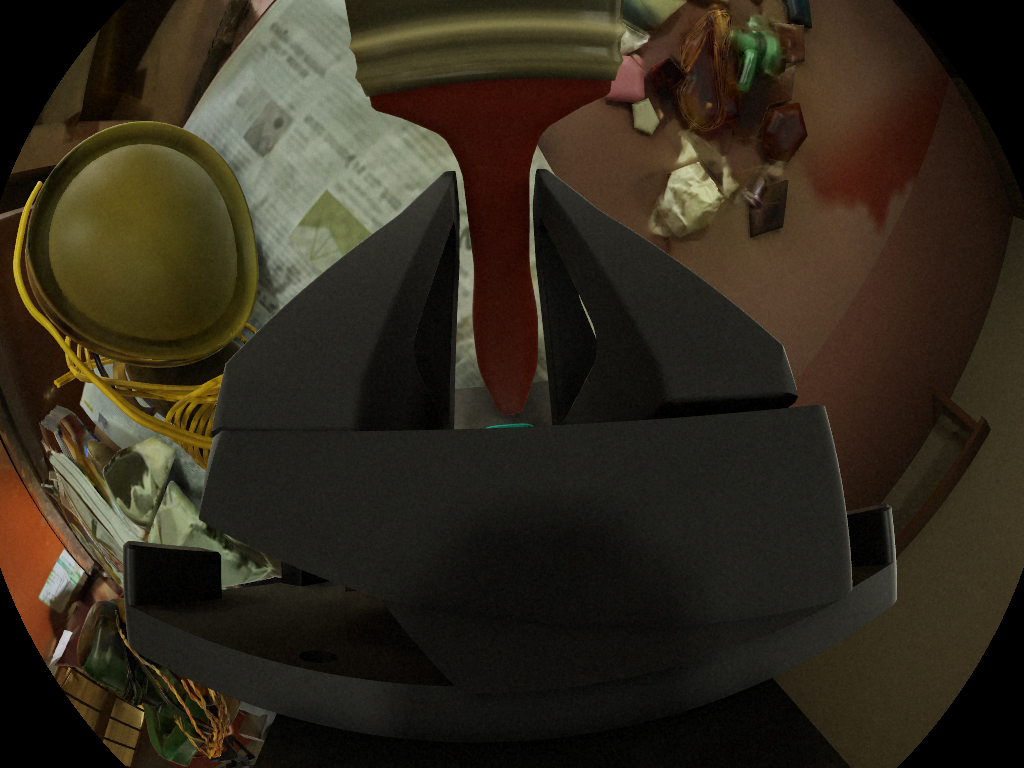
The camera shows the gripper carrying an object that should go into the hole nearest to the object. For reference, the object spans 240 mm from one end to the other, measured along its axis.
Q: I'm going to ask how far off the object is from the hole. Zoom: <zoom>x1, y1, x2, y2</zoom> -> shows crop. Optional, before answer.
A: <zoom>430, 250, 670, 490</zoom>
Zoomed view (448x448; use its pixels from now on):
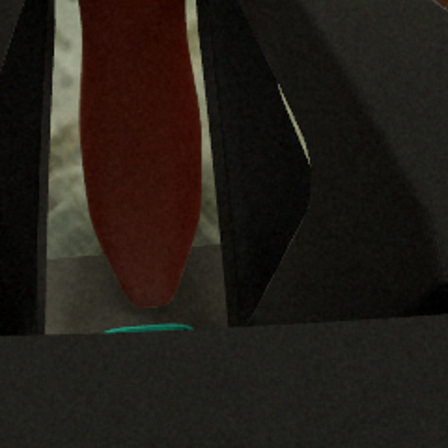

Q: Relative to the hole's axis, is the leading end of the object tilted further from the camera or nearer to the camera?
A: Further

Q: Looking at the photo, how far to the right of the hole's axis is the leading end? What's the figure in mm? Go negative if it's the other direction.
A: 2.1

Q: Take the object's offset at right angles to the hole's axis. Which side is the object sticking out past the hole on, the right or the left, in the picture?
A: right

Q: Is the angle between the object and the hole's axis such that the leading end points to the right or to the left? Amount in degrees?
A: 0°

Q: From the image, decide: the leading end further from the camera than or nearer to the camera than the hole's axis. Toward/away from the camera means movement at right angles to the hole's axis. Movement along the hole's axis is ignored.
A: Further
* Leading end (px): [151, 302]
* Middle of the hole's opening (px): [146, 346]
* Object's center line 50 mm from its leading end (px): [143, 174]
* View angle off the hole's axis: 34°
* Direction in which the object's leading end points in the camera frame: [0.03, 0.56, 0.83]
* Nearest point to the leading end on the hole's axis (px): [145, 339]
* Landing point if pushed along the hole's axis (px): [151, 310]
